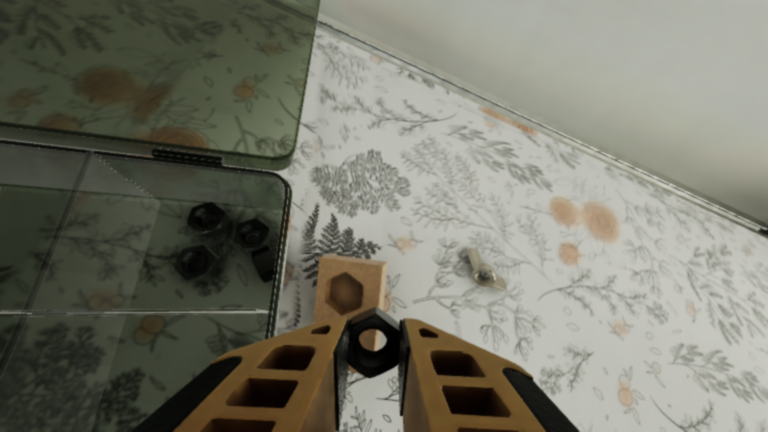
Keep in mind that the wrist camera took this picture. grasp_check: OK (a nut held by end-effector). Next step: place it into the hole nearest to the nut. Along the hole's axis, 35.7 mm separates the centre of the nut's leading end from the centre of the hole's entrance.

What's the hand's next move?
Swing the nut's tail end 12° left and 5° down in the image, pivoting on its leading end. Move the nut 23.5 mm left and 3.4 mm up in the image. Then guide it straight in.
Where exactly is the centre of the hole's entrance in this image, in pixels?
(343,293)
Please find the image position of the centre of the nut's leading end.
(373,334)
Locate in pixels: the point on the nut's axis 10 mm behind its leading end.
(372,346)
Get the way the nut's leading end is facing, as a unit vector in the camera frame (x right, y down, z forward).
[-0.01, 0.09, 1.00]
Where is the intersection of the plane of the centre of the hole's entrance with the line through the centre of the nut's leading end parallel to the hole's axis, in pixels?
(390,303)
